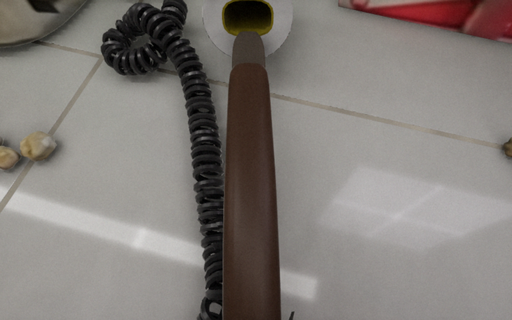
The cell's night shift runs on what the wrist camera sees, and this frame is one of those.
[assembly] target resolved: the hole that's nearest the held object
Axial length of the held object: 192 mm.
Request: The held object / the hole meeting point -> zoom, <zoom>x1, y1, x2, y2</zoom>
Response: <zoom>140, 0, 310, 170</zoom>
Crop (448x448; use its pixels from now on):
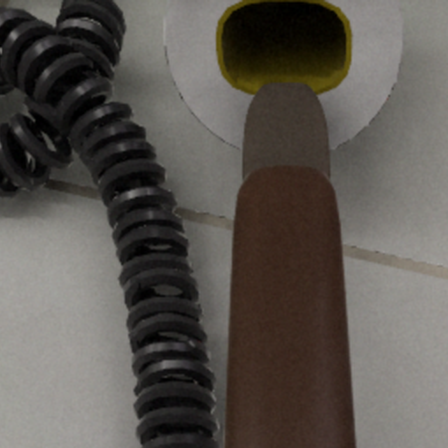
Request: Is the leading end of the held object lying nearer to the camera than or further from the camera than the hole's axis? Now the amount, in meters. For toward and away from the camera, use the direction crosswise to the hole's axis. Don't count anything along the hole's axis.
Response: Further, 0.0041 m
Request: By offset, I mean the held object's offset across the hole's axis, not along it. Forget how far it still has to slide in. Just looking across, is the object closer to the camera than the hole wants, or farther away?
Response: farther away
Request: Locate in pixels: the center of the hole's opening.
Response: (284, 48)
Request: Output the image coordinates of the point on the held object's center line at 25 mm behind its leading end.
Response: (286, 192)
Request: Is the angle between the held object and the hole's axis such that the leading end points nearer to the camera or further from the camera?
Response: Nearer
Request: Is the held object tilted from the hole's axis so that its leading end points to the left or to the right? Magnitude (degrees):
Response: Left, 2°
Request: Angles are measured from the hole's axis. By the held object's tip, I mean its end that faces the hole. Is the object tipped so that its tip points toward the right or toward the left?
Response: Its tip points toward the left.
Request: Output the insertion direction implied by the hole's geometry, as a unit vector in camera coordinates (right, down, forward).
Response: [0.00, -0.72, 0.70]
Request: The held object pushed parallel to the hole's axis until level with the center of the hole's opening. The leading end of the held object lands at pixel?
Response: (285, 71)
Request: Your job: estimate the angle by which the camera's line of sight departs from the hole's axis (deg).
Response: 21°
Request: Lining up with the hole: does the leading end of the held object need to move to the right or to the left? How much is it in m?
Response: Left, 0.0005 m
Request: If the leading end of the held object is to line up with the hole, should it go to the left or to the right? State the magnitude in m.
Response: Left, 0.0005 m
